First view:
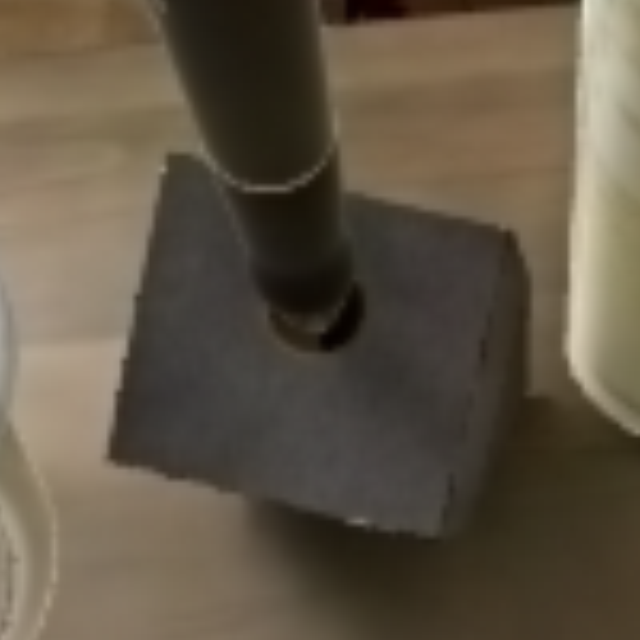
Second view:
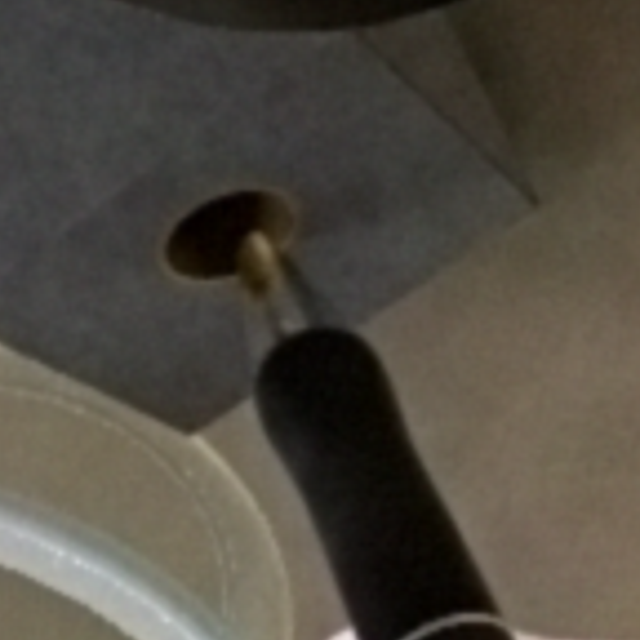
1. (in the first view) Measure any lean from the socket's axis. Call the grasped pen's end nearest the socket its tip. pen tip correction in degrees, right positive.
9

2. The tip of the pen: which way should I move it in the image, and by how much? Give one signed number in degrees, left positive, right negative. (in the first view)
-9°

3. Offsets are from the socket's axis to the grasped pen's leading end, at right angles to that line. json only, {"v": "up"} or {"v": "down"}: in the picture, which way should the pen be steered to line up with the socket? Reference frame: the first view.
{"v": "up"}

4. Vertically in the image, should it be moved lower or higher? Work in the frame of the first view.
Higher

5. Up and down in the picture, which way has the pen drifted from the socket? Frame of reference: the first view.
Down

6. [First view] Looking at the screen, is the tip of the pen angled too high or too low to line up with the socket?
Too low
